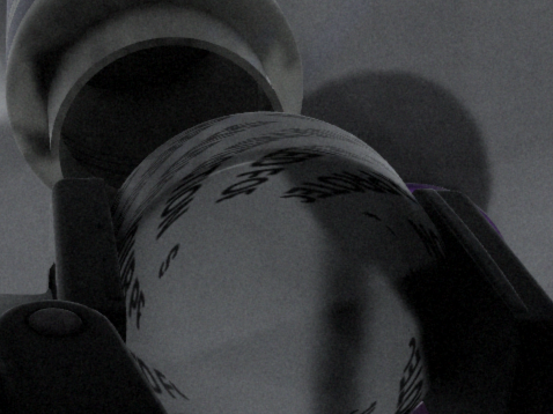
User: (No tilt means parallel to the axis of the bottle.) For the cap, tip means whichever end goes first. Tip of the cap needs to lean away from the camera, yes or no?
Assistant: No

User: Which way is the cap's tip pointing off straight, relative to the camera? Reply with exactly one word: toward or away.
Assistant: away

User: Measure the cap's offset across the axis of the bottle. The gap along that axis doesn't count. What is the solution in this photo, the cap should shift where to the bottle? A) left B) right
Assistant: A

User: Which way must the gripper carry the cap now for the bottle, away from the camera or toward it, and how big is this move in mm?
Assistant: Toward the camera, 5 mm.

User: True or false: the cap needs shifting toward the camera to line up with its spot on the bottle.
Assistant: True

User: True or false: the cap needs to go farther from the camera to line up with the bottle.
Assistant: False
